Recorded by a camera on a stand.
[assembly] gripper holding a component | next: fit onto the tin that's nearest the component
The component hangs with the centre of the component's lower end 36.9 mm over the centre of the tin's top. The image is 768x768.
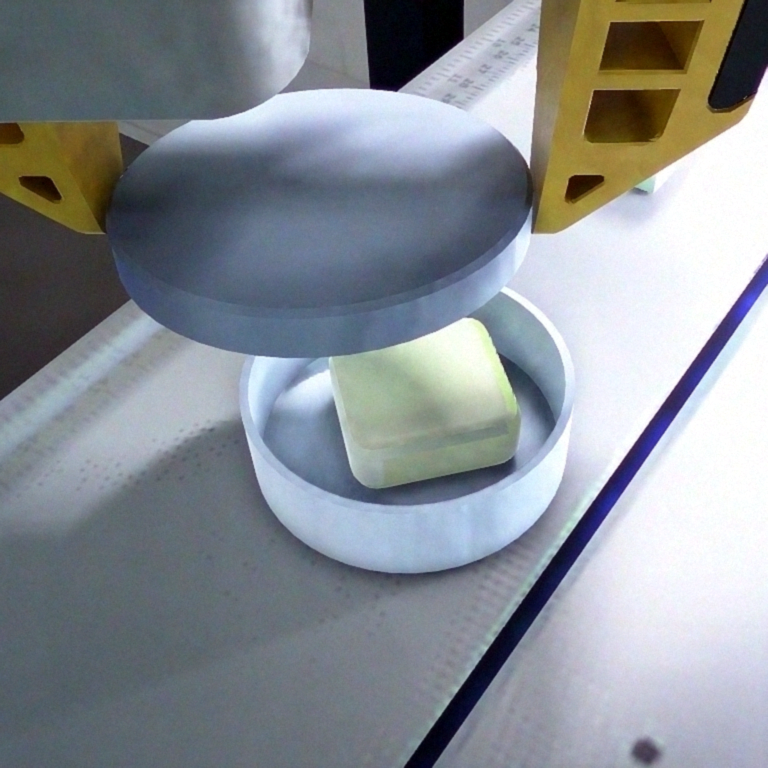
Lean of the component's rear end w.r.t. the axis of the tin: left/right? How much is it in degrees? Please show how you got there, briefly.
Lower end at (323, 223)
10 mm back along its center line: (317, 170)
If it were straight, that would be at (317, 173)
The difference has a component of 0.9 px right
At about 6.3 px/mm, that's 0.9 / 6.3 = 0.1 mm
Its rear end leans asin(0.1 / 10) = 1° that way, so its lower end points left
Answer: 1° right
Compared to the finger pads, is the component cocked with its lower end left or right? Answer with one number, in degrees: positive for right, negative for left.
1
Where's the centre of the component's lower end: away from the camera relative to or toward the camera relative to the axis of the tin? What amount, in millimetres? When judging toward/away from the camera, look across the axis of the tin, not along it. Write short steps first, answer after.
Lower end at (323, 223), tin at (405, 375)
Gap along the axis ≈ 36.9 mm
Pushed straight on, it lands at (342, 374)
Its miss has a component of 6.8 px away from the camera
Scale that way ≈ 3.77 px/mm
Offset = 6.8 / 3.77 = 1.8 mm
Answer: 1.8 mm away
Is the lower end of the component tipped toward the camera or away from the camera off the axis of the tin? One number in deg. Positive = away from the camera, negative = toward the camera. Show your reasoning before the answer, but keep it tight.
Lower end at (323, 223)
10 mm back along its center line: (317, 170)
If it were straight, that would be at (317, 173)
The difference has a component of 3.4 px away from the camera
At about 3.7 px/mm, that's 3.4 / 3.7 = 0.9 mm
Its rear end leans asin(0.9 / 10) = 5° that way, so its lower end points toward the camera
Answer: -5
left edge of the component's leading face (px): (117, 239)
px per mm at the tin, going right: 5.2
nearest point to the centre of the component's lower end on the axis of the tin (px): (397, 223)
